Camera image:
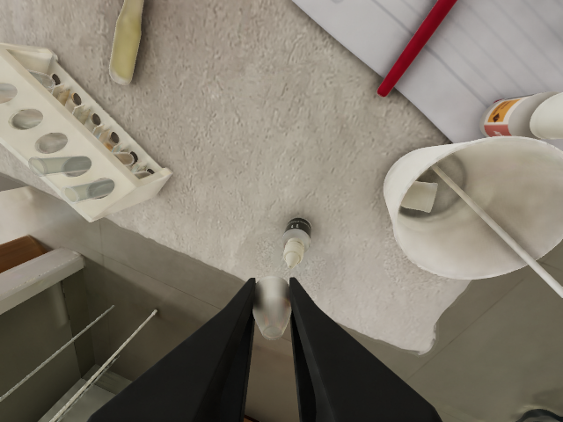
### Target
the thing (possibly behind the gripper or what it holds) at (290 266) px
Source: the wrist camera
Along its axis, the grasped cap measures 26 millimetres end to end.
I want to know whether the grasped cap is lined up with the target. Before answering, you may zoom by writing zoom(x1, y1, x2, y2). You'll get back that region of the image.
zoom(190, 250, 310, 370)
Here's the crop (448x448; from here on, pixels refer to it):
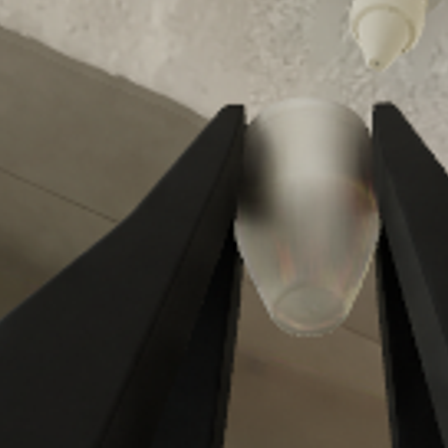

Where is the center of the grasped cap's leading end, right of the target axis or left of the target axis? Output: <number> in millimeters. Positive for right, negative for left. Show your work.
Leading end at (306, 148), target at (376, 64)
Gap along the axis ≈ 20.6 mm
Pushed straight on, it lands at (336, 61)
Its miss has a component of 38.9 px left
Scale that way ≈ 5.95 px/mm
Offset = 38.9 / 5.95 = 6.5 mm
=> -6.5

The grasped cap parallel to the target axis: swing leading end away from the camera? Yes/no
No

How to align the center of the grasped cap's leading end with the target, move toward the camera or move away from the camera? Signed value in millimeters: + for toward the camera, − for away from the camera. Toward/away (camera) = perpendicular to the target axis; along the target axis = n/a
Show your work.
Leading end at (306, 148), target at (376, 64)
Gap along the axis ≈ 20.6 mm
Pushed straight on, it lands at (336, 61)
Its miss has a component of 10.3 px away from the camera
Scale that way ≈ 4.74 px/mm
Offset = 10.3 / 4.74 = 2.2 mm
=> 2.2

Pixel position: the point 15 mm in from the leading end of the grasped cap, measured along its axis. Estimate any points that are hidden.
(308, 234)

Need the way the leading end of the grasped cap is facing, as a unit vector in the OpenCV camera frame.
[-0.06, -0.37, 0.93]

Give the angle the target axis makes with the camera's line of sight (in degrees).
38°

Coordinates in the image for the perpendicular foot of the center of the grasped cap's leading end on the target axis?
(352, 152)
